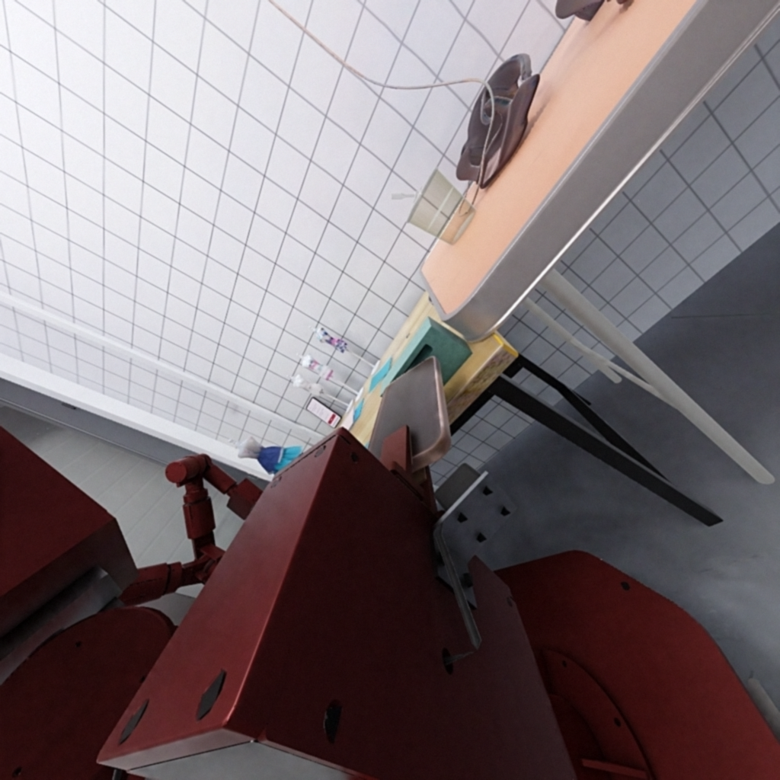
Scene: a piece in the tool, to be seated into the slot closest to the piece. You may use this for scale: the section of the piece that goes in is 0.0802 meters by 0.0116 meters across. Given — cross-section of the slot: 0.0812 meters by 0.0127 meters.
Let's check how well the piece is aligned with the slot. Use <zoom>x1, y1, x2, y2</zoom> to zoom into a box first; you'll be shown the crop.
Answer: <zoom>350, 280, 520, 450</zoom>
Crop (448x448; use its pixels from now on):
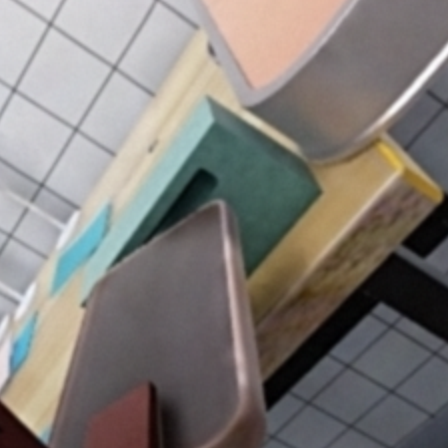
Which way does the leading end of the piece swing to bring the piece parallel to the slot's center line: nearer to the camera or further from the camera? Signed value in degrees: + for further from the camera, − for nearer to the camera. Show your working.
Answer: If it were straight, the piece would be seen about 28° from end-on
It's seen about 25° from end-on
Its tail end leans 28 - 25 = 3° nearer to the camera, so its leading end points further from the camera
Answer: -3
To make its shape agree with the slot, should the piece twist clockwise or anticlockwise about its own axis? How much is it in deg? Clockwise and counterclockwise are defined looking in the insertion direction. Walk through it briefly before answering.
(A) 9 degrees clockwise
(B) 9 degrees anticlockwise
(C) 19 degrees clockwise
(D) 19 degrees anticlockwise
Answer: Across its leading end, its midline runs from [109, 281] to [217, 208]
Matched to the slot, that would run from [124, 294] to [200, 193]
So it's rolled about 19° clockwise
Answer: D
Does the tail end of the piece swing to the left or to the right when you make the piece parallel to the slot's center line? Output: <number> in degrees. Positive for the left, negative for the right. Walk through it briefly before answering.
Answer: Leading end at [161, 246]
50 mm back along its center line: [155, 296]
If it were straight, that would be at [164, 302]
The difference has a component of 8.3 px to the left
At about 2.39 px/mm, that's 8.3 / 2.39 = 3.5 mm
Its tail end leans asin(3.5 / 50) = 4° that way, so its leading end points to the right
Answer: -4
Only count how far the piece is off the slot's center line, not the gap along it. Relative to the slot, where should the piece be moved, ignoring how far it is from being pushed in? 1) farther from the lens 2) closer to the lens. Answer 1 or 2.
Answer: 1
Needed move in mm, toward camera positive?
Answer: -3.2 mm
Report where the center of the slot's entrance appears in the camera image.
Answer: [162, 236]
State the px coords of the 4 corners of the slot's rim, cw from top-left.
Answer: [200, 166], [221, 179], [130, 299], [110, 288]
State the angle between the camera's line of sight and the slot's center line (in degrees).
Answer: 27 degrees
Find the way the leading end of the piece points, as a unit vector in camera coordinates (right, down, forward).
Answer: [0.12, -0.48, 0.87]
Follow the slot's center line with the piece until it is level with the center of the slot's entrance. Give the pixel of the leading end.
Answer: [160, 231]
